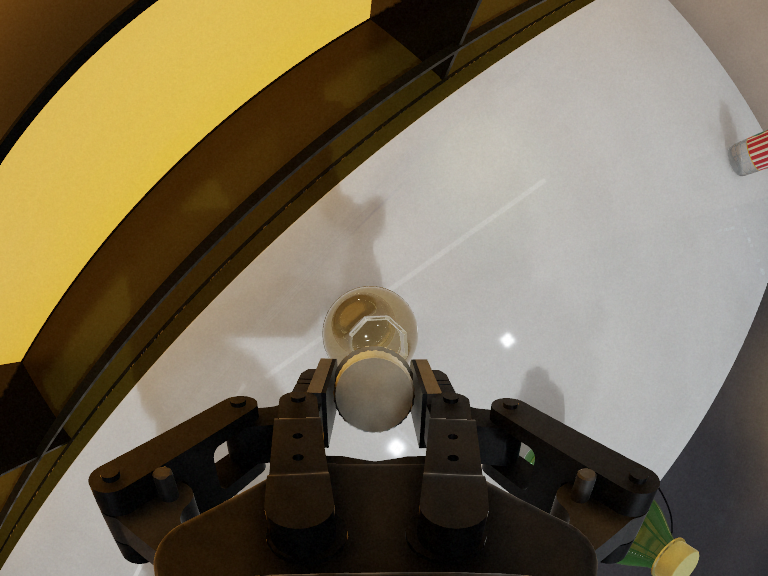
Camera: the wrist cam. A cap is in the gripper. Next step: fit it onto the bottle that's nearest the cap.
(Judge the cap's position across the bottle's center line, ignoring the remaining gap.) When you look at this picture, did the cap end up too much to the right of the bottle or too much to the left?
left

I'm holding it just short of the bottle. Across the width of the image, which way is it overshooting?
To the left.

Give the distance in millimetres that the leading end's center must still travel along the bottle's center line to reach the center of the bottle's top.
Hard to tell when looking along the axis: about 3 to 19 mm. A side view would settle it.

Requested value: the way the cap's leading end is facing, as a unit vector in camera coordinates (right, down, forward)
[-0.03, 0.04, 1.00]

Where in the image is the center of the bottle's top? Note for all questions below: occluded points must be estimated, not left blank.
[378, 345]

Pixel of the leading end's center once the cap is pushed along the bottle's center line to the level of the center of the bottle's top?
[372, 381]

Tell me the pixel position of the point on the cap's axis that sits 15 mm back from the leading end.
[374, 395]

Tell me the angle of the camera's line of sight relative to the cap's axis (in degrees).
13°

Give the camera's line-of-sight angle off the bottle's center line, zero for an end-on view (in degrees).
8°

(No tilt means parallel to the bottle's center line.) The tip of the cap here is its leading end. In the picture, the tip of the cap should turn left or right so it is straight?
left

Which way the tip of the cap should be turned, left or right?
It should be turned to the left.

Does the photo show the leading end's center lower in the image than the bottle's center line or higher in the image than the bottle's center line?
lower

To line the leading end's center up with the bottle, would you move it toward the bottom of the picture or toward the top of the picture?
up

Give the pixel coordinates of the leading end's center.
[373, 385]

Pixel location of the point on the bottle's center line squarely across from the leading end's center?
[380, 348]

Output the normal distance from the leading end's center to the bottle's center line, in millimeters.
15.7 mm
